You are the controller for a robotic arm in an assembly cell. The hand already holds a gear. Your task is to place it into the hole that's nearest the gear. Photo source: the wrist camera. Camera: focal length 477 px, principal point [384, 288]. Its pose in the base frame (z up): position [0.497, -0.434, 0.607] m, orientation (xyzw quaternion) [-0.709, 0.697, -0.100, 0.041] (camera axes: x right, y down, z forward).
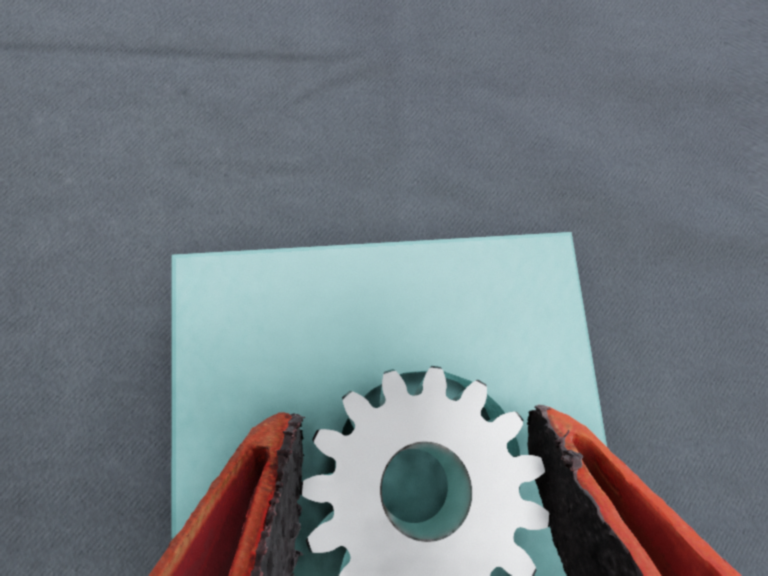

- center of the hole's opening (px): [429, 465]
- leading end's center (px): [413, 484]
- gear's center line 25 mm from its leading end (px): [425, 489]
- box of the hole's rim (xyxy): [336, 370, 520, 566]
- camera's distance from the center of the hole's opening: 11.7 cm
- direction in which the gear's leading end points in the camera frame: [-0.03, 0.35, 0.94]
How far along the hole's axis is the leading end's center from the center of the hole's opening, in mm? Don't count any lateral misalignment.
Hard to tell from nearly end-on: roughly 0 to 12 mm. A look from the side would help.
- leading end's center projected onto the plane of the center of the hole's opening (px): [410, 481]
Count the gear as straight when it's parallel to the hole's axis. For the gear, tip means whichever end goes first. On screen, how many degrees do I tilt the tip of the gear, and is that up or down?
9°, up
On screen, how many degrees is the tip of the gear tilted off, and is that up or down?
9°, down
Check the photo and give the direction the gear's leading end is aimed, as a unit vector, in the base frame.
[-0.16, -0.06, -0.99]
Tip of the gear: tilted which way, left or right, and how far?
3° to the right
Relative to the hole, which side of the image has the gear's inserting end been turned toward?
Right
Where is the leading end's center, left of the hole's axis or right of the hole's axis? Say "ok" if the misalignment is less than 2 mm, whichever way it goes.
left
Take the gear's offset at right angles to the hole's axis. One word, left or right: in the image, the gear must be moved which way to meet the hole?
right
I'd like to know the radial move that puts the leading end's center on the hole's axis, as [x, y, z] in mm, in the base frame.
[3.4, -4.4, 0.0]
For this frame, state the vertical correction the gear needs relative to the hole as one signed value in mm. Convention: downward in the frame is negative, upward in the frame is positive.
+3.4 mm
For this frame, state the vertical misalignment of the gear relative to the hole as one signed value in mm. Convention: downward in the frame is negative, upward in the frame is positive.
-3.4 mm
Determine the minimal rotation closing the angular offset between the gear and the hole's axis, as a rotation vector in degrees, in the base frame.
[3, -9, 0]
